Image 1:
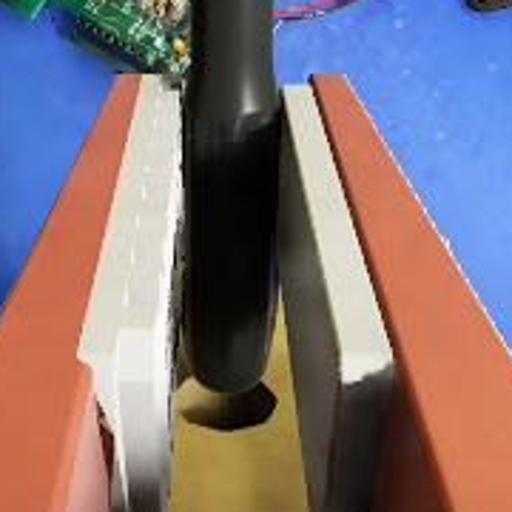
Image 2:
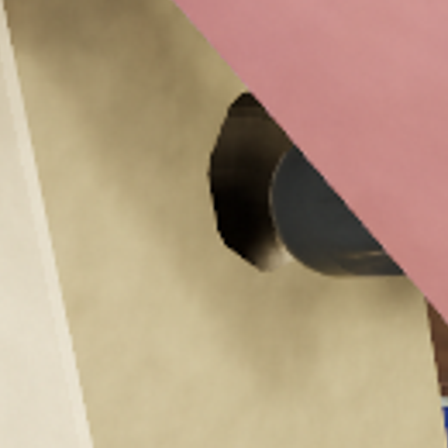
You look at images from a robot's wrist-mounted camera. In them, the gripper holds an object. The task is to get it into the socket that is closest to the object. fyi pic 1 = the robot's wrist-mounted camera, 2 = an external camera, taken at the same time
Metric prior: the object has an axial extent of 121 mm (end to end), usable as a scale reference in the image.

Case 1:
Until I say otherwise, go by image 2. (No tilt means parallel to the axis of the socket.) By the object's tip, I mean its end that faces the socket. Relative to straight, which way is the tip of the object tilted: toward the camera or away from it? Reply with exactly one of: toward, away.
away
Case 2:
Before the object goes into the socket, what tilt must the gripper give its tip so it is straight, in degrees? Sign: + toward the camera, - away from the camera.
+8.4°
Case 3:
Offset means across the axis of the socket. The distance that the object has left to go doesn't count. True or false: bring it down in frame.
False
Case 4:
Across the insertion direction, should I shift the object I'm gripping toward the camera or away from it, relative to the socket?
I should shift it toward the camera.
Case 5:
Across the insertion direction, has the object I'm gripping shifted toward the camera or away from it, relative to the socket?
It has shifted away from the camera.
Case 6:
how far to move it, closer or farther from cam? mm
closer, 1.5 mm
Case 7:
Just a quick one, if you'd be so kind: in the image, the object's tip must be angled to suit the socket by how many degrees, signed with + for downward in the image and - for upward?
-10.9°
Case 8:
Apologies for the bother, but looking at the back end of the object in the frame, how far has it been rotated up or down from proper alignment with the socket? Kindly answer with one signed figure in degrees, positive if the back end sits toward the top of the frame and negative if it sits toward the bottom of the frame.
+10.9°
